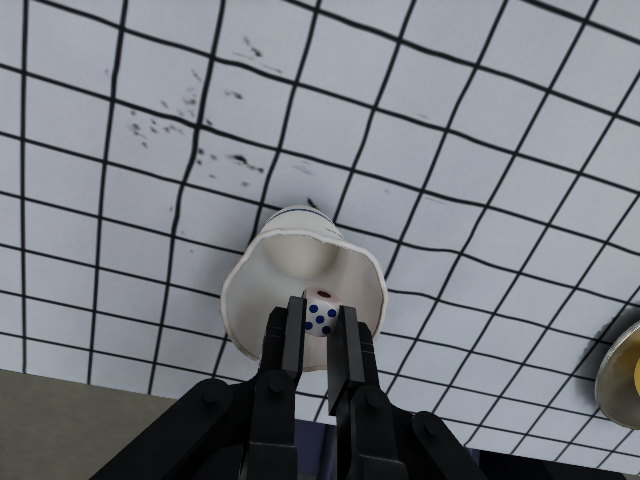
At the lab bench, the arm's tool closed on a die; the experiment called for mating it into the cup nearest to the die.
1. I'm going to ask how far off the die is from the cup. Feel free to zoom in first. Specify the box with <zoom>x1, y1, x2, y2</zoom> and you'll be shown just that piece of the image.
<zoom>80, 150, 380, 450</zoom>
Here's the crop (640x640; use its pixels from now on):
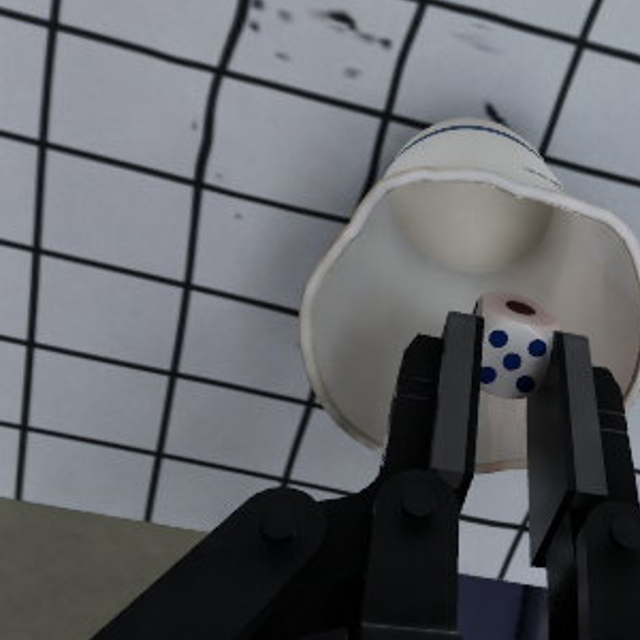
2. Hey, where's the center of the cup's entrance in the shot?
(486, 336)
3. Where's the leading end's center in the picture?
(505, 327)
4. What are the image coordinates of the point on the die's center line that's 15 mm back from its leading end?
(511, 359)
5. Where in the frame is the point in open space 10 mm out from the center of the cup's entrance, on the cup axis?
(487, 364)
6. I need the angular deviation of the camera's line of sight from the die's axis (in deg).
24°
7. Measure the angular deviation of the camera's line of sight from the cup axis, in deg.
35°
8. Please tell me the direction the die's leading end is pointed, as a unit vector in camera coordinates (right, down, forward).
[-0.08, -0.24, 0.97]
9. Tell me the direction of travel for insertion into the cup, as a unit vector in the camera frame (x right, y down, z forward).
[-0.04, -0.41, 0.91]
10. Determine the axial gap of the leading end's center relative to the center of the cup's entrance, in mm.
2.5 mm
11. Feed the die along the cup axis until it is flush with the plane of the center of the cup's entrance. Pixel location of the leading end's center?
(505, 320)
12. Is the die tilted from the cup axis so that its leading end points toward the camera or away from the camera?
away
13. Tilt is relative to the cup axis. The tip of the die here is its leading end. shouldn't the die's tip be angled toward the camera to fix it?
yes
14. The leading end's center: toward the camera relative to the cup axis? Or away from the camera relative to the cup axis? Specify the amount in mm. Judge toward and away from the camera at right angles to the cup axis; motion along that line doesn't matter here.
toward, 3.6 mm
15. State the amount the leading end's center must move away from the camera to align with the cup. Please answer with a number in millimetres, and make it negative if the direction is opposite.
3.6
